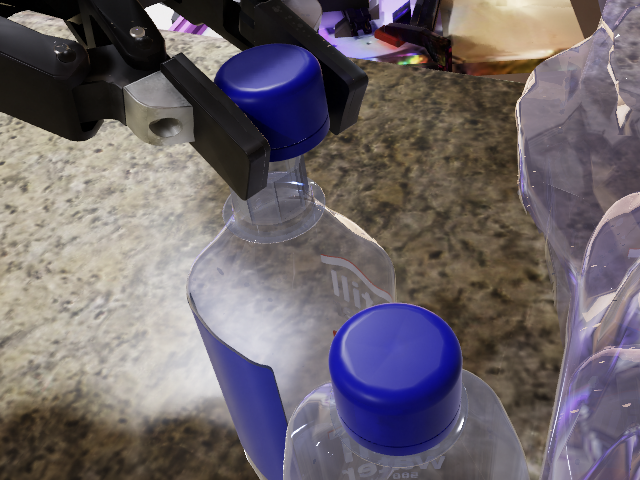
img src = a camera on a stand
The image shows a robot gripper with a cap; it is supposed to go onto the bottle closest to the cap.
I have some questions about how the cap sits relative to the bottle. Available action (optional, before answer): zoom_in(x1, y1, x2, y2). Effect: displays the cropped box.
zoom_in(160, 10, 400, 250)
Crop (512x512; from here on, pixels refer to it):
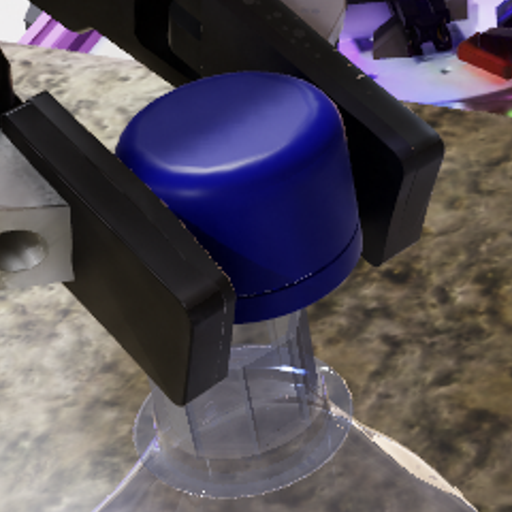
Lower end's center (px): (253, 257)
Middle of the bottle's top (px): (220, 317)
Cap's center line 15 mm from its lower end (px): (231, 159)
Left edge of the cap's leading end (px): (145, 281)
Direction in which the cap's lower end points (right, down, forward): [0.15, 0.71, 0.68]
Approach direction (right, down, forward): [0.12, 0.71, 0.69]
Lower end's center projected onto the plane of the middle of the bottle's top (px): (267, 324)
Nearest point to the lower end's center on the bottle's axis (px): (206, 250)
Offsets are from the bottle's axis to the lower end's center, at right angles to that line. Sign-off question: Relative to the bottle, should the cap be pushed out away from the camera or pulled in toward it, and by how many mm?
Out away from the camera, 3.8 mm
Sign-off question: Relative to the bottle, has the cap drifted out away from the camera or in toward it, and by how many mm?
In toward the camera, 3.8 mm
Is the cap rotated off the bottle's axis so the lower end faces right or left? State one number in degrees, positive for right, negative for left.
1
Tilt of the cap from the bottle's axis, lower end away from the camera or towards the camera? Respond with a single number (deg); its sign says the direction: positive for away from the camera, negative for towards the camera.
-1
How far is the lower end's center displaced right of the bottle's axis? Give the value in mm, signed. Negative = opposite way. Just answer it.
6.0
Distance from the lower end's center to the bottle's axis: 7.1 mm
